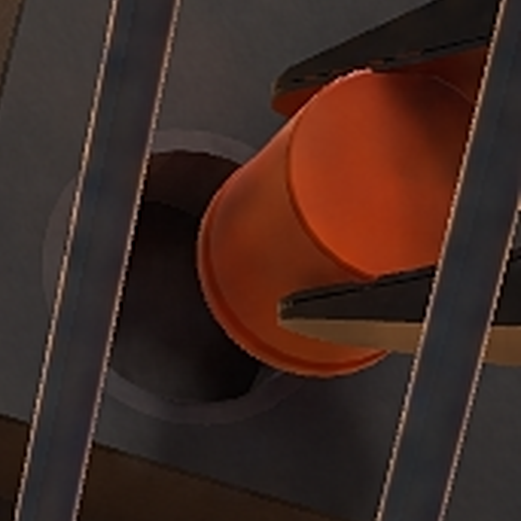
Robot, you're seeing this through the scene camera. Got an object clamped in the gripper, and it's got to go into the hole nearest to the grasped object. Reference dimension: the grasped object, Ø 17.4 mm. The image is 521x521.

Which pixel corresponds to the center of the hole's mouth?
x=191, y=275
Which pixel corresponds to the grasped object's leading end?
x=310, y=264
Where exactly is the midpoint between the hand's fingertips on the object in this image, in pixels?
x=274, y=211
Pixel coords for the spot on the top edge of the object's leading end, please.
x=303, y=152
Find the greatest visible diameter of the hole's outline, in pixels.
263
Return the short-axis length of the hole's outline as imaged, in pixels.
242
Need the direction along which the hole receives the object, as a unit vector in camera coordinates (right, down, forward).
[-0.11, 0.29, 0.95]
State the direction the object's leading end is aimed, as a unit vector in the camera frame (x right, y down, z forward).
[-0.08, 0.30, 0.95]
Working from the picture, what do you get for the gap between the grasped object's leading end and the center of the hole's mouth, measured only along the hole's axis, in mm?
5.3
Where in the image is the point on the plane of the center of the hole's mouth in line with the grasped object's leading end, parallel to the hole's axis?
x=289, y=282
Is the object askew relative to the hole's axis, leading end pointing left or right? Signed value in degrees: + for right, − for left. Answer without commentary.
+1
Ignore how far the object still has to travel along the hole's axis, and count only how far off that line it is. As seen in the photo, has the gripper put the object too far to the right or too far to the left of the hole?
It has put it too far to the right.
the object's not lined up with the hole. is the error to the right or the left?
to the right
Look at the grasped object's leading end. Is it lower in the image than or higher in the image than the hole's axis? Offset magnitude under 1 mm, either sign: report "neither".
neither
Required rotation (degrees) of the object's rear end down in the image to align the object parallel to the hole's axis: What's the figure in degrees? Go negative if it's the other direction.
+1
